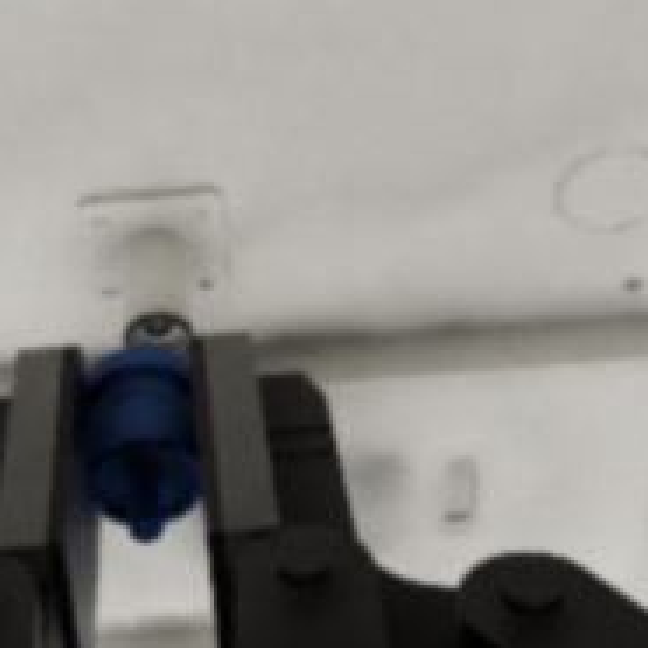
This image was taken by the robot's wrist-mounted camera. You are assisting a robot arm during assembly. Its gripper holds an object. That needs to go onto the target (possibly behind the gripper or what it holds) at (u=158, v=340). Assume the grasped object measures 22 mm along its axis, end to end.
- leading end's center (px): (141,393)
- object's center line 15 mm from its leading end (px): (145,484)
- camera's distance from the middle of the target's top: 20.4 cm
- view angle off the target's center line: 47 degrees
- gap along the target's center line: 10.8 mm
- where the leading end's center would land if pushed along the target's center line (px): (139,323)

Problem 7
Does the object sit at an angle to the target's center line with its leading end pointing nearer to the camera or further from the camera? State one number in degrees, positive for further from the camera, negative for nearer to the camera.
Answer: +9

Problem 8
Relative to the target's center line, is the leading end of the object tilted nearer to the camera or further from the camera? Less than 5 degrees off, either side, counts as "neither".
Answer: further

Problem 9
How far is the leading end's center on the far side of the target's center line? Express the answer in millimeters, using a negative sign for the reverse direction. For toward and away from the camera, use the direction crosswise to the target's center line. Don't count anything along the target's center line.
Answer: -3.0

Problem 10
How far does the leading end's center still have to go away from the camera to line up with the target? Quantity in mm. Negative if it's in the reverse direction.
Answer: +3.0
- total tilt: 9 degrees
